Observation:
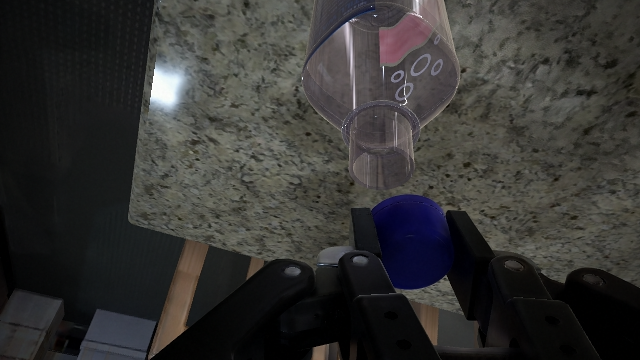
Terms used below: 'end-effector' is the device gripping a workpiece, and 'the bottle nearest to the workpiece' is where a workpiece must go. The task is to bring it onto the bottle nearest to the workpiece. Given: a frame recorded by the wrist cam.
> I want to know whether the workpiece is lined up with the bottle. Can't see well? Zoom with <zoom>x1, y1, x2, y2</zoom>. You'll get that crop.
<zoom>310, 60, 520, 270</zoom>
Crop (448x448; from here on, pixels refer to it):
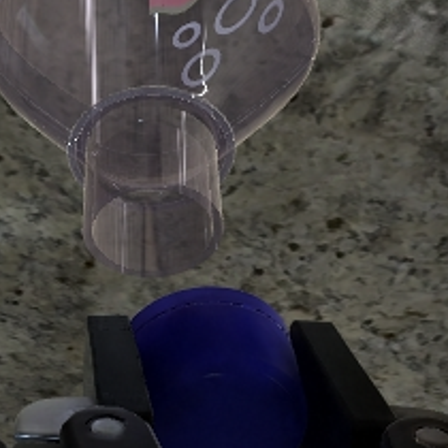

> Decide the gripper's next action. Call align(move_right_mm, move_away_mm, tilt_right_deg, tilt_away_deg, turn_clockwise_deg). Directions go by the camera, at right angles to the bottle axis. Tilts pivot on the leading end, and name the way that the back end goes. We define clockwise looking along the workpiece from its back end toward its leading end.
align(-7.8, -10.2, -5, 12, 0)

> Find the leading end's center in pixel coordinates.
(202, 353)

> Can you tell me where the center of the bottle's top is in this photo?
(152, 232)

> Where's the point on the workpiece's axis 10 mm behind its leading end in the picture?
(210, 394)

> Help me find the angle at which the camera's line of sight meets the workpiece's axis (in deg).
42 degrees

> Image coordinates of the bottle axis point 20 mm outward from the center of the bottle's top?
(154, 319)

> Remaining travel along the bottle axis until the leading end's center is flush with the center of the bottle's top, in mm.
20 mm

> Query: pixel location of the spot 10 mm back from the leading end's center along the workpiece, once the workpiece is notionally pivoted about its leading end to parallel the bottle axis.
(205, 402)

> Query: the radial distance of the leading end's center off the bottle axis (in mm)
13 mm
